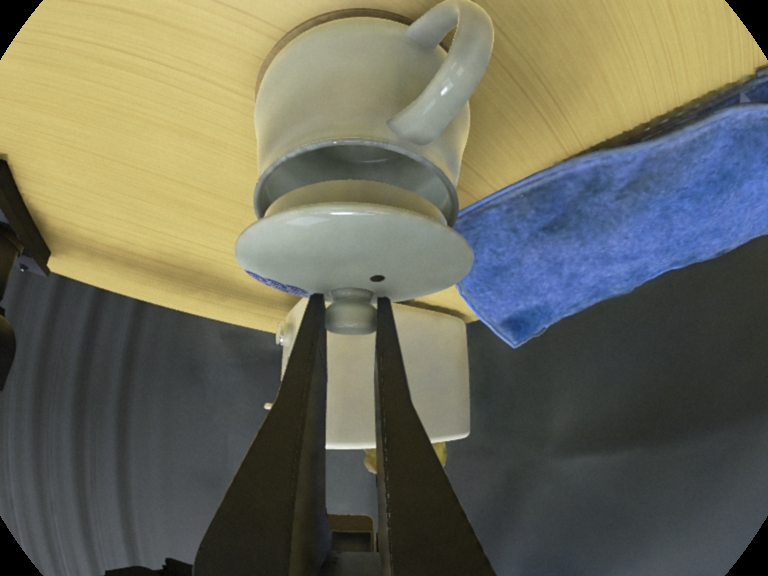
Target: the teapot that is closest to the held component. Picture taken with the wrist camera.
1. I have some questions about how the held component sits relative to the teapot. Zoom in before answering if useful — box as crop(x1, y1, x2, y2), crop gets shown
crop(240, 20, 580, 360)
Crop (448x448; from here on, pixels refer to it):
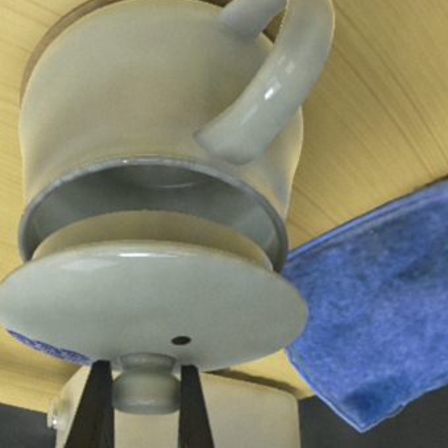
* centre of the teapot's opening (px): [151, 262]
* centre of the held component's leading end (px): [151, 280]
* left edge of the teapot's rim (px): [27, 259]
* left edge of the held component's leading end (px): [34, 276]
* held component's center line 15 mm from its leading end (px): [148, 346]
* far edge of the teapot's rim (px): [148, 321]
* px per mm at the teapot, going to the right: 4.4
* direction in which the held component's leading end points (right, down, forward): [0.01, -0.95, 0.30]
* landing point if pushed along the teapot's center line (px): [153, 255]

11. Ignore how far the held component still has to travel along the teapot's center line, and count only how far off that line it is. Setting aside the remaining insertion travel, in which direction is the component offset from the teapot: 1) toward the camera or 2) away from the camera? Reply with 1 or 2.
1

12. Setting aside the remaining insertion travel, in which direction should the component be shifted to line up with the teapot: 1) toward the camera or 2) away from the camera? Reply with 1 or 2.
2

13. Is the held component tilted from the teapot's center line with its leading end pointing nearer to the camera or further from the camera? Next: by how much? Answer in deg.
5 degrees nearer
